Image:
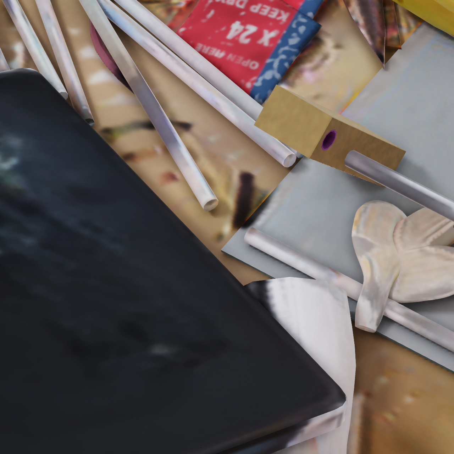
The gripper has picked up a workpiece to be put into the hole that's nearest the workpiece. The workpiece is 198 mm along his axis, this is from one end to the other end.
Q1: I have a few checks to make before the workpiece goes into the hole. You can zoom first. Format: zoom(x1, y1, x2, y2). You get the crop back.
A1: zoom(290, 90, 430, 230)
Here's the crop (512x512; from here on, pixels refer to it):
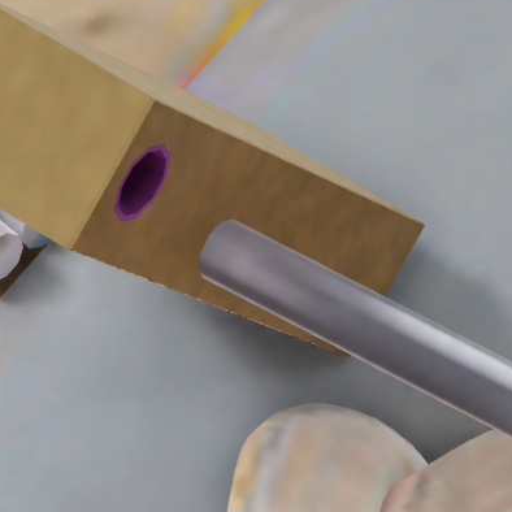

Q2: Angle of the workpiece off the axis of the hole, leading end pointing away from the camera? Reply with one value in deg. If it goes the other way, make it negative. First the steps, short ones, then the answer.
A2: If it were straight, the workpiece would be seen about 66° from end-on
It's seen about 63° from end-on
Its rear end leans 66 - 63 = 3° nearer to the camera, so its leading end points further from the camera
=> 3

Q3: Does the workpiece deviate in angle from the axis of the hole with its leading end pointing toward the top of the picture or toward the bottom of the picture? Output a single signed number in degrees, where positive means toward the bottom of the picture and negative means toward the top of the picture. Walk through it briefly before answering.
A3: Leading end at x=217, y=248
30 mm back along its center line: x=444, y=365
If it were straight, that would be at x=441, y=381
The difference has a component of 15.2 px toward the top of the picture
At about 9.58 px/mm, that's 15.2 / 9.58 = 1.6 mm
Its rear end leans asin(1.6 / 30) = 3° that way, so its leading end points toward the bottom of the picture
=> 3

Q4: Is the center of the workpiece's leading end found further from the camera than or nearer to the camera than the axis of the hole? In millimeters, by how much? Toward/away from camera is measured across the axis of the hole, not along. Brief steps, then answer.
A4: Leading end at x=217, y=248, hole at x=142, y=183
Gap along the axis ≈ 11.0 mm
Pushed straight in, it lands at x=137, y=200
Its miss has a component of 5.2 px further from the camera
Scale that way ≈ 3.98 px/mm
Offset = 5.2 / 3.98 = 1.3 mm
=> Further, 1.3 mm
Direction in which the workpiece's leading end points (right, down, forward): [-0.75, -0.43, 0.50]
